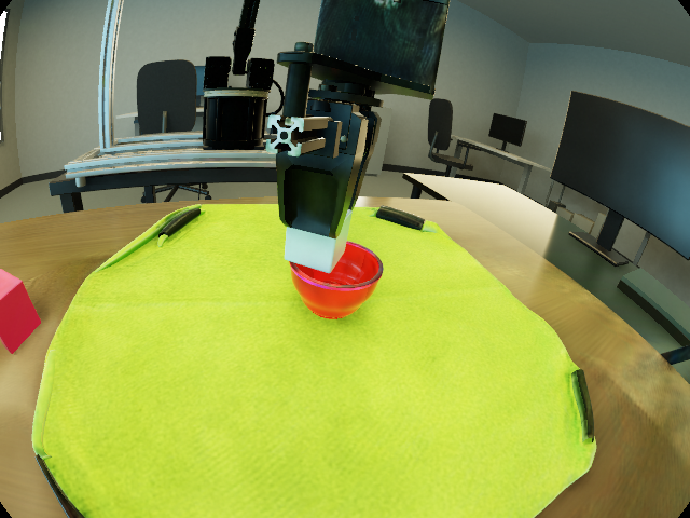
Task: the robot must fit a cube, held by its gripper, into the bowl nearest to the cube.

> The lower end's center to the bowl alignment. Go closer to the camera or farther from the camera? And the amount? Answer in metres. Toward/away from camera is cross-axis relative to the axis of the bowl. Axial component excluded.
Farther, 0.0011 m

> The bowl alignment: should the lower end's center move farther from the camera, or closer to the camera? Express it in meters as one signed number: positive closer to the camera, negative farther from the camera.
-0.0011

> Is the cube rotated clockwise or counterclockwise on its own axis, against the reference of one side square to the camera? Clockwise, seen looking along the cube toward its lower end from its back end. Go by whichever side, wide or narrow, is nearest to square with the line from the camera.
Clockwise

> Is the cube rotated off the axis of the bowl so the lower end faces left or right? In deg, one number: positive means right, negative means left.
-2
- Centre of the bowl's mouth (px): (336, 259)
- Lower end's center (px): (315, 256)
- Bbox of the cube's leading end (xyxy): [283, 240, 344, 275]
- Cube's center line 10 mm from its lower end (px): (318, 237)
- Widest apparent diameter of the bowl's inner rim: 86 px
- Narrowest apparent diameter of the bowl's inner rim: 43 px
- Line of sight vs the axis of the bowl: 60°
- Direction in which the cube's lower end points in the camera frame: [-0.17, 0.85, 0.50]
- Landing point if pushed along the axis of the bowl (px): (315, 257)
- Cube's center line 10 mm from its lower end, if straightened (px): (317, 237)
